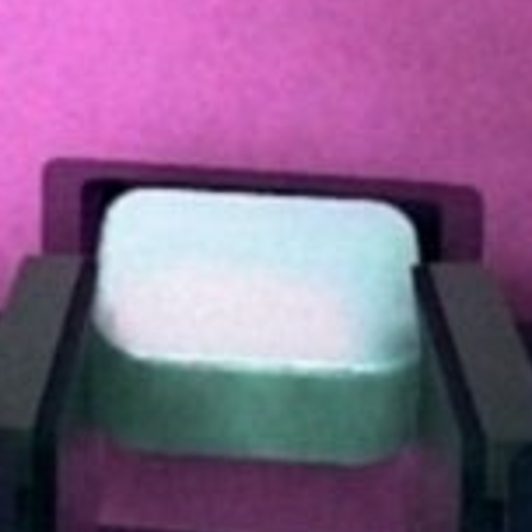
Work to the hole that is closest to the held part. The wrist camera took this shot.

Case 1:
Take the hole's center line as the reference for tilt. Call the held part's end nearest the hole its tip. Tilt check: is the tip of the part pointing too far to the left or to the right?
left
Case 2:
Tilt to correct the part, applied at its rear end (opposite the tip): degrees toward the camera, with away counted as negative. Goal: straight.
11°
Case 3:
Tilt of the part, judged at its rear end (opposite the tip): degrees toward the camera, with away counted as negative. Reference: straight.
-11°
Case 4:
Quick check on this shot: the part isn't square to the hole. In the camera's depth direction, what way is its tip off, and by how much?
Toward the camera, 11°
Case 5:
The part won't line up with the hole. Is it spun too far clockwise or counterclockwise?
It's spun 2° too far clockwise.
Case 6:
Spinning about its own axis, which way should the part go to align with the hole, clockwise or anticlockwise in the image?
It should go anticlockwise.
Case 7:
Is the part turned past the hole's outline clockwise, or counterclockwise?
clockwise
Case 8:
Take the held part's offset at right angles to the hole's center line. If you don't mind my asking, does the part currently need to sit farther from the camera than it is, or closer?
farther
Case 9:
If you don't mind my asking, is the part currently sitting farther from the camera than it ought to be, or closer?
closer
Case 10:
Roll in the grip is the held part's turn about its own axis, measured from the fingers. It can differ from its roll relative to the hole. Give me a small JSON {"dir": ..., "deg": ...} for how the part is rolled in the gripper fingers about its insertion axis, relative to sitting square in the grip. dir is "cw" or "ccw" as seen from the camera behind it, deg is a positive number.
{"dir": "cw", "deg": 2}
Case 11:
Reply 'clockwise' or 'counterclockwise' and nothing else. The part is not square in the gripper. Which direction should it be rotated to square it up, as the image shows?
counterclockwise
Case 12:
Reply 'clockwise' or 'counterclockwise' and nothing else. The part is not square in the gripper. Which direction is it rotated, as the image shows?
clockwise
